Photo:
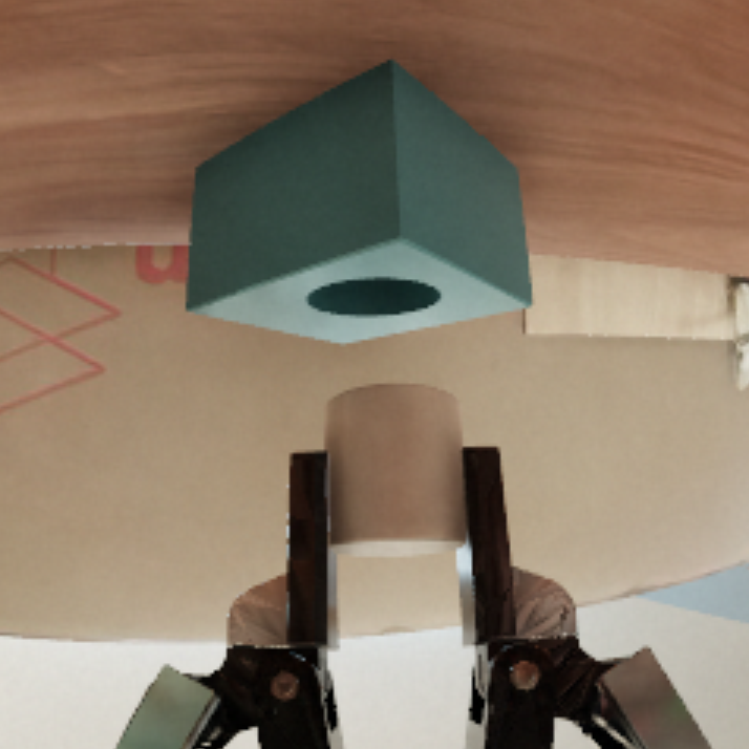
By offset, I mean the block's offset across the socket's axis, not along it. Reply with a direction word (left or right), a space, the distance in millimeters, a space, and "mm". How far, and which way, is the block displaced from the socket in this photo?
right 3.1 mm

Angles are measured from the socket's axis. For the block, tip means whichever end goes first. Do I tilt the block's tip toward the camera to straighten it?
Yes.

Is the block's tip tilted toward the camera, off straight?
No.
